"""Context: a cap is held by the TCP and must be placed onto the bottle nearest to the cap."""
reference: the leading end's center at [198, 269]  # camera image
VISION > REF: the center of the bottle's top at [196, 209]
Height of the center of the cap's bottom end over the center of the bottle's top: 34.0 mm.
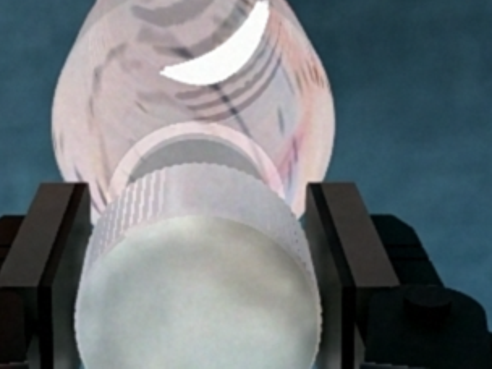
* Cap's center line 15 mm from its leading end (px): [198, 319]
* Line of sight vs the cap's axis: 25°
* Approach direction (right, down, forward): [-0.01, -0.16, 0.99]
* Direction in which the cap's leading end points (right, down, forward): [0.00, -0.17, 0.99]
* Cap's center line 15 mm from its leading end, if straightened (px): [199, 318]
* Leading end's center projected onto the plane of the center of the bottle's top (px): [195, 187]
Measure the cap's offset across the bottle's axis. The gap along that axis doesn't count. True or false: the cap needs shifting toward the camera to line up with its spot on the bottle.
False
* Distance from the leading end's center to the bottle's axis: 4 mm
